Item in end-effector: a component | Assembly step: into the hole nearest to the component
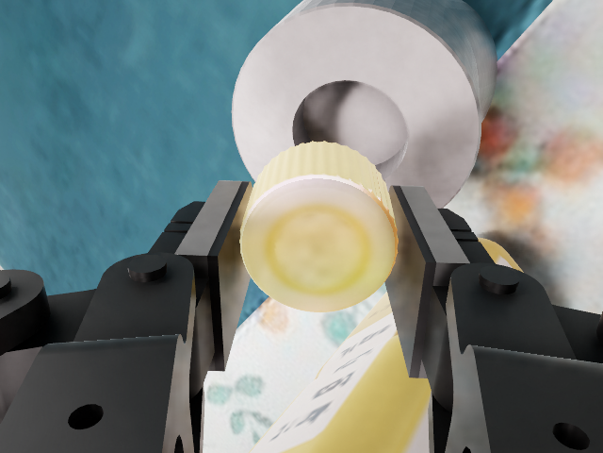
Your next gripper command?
Swing the component's rear end 8° to the left and 13° away from the viewer, pivoting on its leading end. Move the component 1.8 mm toward the viewer. Then push it straight in.

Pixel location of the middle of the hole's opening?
(348, 137)

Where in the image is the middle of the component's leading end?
(319, 207)

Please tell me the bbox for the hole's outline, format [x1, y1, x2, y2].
[292, 80, 407, 187]

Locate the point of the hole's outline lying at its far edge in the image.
(330, 183)

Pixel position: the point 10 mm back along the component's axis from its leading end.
(318, 228)

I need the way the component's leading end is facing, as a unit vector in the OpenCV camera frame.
[0.06, -0.45, 0.89]

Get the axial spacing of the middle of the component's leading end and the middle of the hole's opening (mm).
31.6

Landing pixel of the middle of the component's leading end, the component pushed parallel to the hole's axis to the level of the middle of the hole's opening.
(345, 142)
